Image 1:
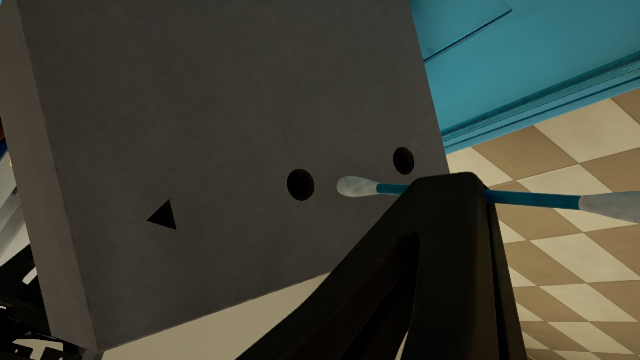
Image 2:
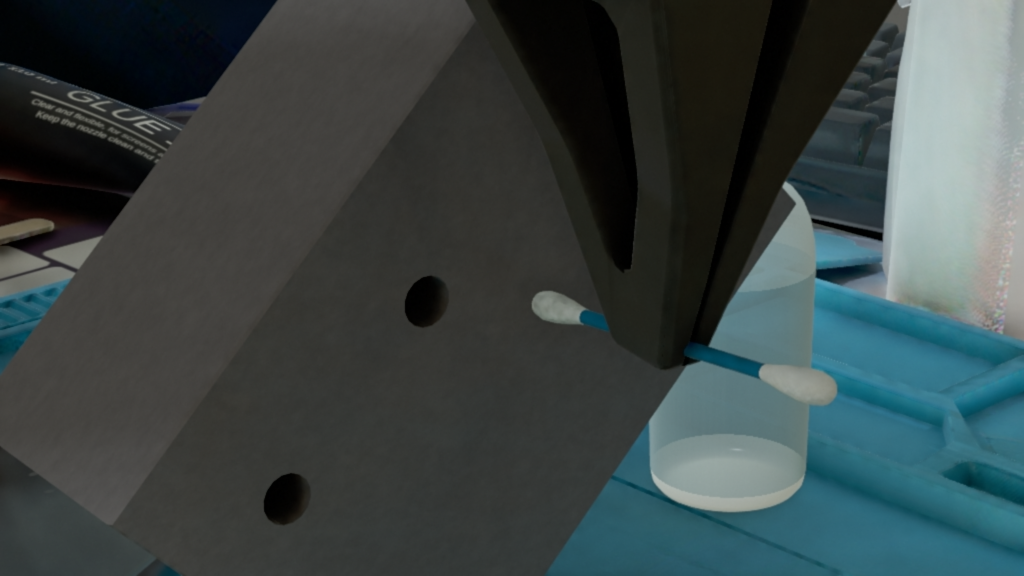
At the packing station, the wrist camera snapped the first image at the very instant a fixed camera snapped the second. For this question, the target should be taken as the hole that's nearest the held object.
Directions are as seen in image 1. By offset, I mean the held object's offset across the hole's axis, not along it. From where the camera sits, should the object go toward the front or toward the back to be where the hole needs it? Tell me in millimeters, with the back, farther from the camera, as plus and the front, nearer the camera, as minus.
+7.0 mm

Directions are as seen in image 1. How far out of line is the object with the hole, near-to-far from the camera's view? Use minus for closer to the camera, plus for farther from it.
-7.0 mm

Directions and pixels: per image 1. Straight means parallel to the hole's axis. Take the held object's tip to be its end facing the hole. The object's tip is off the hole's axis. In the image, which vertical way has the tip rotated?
Up

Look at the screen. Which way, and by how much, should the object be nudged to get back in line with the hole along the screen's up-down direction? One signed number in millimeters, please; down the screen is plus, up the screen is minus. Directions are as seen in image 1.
-2.5 mm
